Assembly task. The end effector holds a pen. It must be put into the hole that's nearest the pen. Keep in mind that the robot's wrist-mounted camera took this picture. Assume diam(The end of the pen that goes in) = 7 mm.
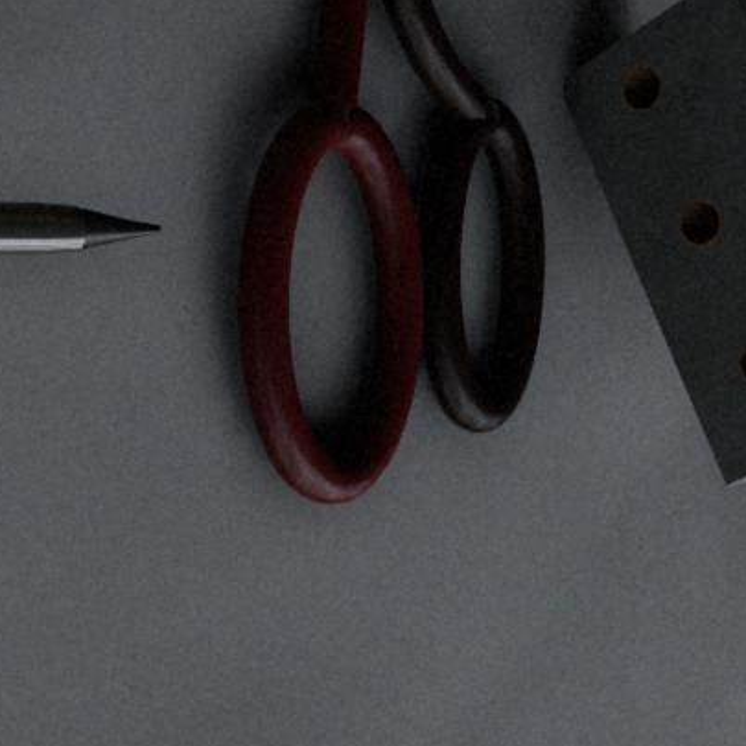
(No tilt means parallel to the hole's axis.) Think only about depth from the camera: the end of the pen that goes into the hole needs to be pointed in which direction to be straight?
Away from the camera

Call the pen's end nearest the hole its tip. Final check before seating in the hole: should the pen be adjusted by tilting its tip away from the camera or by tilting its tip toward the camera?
It should be adjusted by tilting its tip 13.5° away from the camera.

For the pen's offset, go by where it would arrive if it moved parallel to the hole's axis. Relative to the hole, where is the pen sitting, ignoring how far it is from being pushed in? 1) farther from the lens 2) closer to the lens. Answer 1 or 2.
1

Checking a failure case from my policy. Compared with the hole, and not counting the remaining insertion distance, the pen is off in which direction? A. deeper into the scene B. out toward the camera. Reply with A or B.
A

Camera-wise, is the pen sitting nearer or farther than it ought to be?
farther
